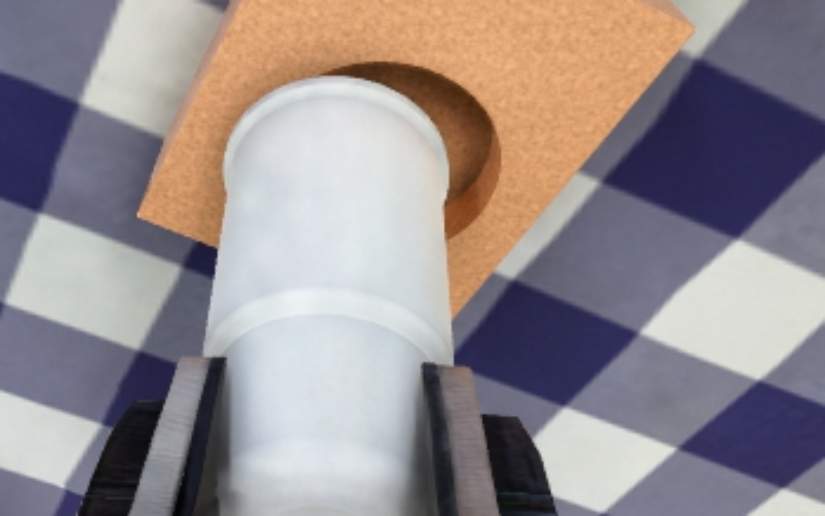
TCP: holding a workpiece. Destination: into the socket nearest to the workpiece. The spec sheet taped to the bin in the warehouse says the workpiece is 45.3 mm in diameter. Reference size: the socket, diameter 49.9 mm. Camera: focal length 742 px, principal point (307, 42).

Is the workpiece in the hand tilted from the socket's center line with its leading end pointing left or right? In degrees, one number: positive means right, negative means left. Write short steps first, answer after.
Leading end at (335, 169)
50 mm back along its center line: (326, 385)
If it were straight, that would be at (330, 383)
The difference has a component of 4.2 px left
At about 6.9 px/mm, that's 4.2 / 6.9 = 0.6 mm
Its tail end leans asin(0.6 / 50) = 1° that way, so its leading end points right
So: 1
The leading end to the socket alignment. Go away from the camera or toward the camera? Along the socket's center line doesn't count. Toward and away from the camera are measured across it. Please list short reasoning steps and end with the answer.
Leading end at (335, 169), socket at (378, 167)
Gap along the axis ≈ 2.0 mm
Pushed straight in, it lands at (335, 163)
Its miss has a component of 3.8 px toward the camera
Scale that way ≈ 3.91 px/mm
Offset = 3.8 / 3.91 = 1.0 mm
So: Away
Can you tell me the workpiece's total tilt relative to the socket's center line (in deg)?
1°
